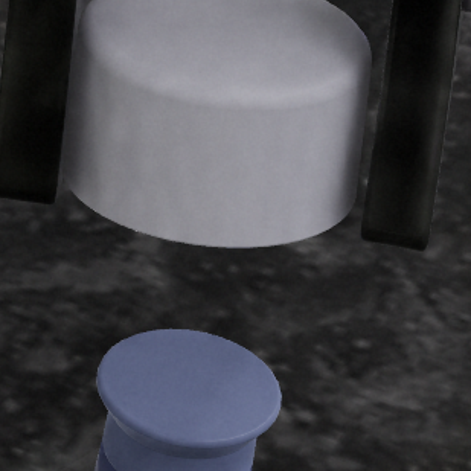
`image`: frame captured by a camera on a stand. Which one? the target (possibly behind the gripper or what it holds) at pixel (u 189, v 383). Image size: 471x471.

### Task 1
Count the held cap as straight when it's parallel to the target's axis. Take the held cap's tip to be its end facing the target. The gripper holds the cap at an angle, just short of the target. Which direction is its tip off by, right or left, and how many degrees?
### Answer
Right, 3 degrees
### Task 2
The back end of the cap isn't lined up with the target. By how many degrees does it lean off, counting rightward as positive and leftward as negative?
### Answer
-3°
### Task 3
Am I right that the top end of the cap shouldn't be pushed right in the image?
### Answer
No
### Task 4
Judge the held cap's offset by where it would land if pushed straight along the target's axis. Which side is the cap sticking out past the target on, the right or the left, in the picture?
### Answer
left
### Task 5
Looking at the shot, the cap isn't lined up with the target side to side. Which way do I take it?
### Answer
Right
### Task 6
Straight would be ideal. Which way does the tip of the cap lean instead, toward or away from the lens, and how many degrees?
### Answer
Toward the lens, 8°
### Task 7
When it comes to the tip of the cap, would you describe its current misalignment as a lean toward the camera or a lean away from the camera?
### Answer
Toward
